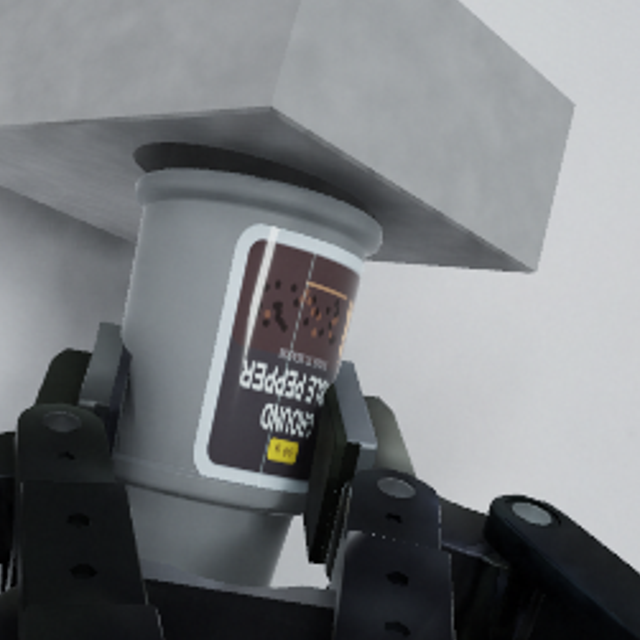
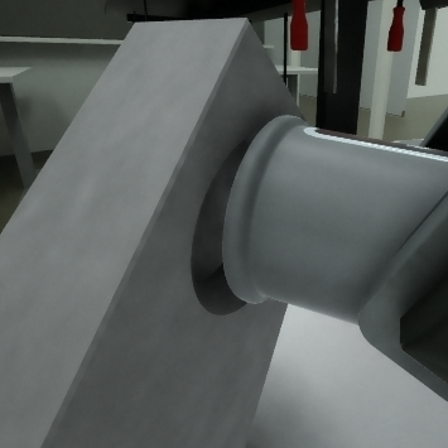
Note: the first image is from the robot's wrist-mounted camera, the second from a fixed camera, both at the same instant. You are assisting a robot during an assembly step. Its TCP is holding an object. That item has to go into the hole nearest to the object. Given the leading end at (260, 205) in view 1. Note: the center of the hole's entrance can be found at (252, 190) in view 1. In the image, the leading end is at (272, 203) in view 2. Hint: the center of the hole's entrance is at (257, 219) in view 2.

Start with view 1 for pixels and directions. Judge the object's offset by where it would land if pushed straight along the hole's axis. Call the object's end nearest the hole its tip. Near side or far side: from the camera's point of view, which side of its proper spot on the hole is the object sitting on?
Near side
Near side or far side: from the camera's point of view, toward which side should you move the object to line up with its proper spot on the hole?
Far side
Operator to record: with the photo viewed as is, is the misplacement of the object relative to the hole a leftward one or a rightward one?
Rightward
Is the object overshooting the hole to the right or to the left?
right
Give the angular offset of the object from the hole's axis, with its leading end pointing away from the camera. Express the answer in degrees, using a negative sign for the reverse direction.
-1
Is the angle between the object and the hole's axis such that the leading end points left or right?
left
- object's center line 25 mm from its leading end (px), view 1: (230, 340)
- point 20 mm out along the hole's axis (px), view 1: (223, 293)
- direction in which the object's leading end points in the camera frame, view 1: [0.22, -0.96, 0.15]
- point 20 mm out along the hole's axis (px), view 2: (331, 242)
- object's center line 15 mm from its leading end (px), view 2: (329, 218)
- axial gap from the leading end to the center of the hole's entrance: 3.3 mm
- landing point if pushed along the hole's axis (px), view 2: (261, 200)
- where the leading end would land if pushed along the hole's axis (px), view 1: (265, 188)
